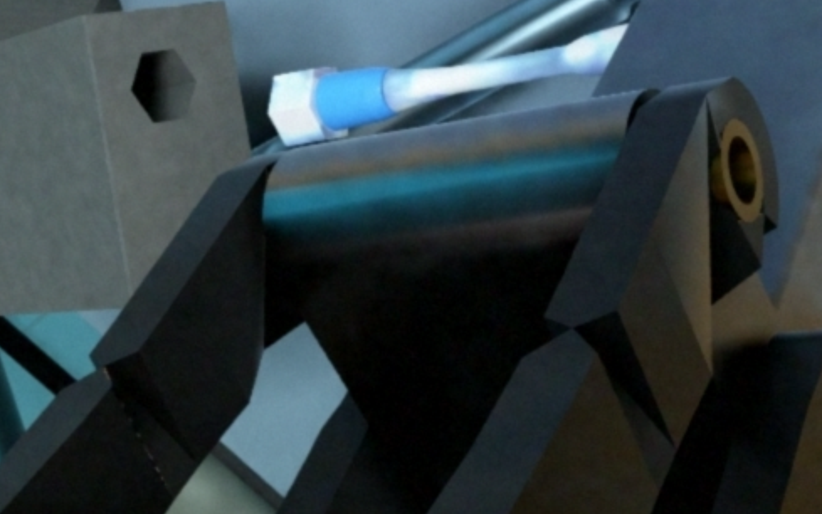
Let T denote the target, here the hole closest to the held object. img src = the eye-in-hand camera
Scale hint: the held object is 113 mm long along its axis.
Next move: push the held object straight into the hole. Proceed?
Not yet. Tilt the held object's tail end 16 deg to the near side, pivoting on its leading end. Shift the held object 6.2 mm toward the top of the picture and 1.5 mm to the near side. Then guide it straight in.
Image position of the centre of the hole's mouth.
(164, 85)
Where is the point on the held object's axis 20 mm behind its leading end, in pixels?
(435, 83)
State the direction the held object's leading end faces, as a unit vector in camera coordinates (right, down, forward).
[-0.77, 0.16, 0.62]
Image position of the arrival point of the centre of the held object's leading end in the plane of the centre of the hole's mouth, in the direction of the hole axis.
(184, 131)
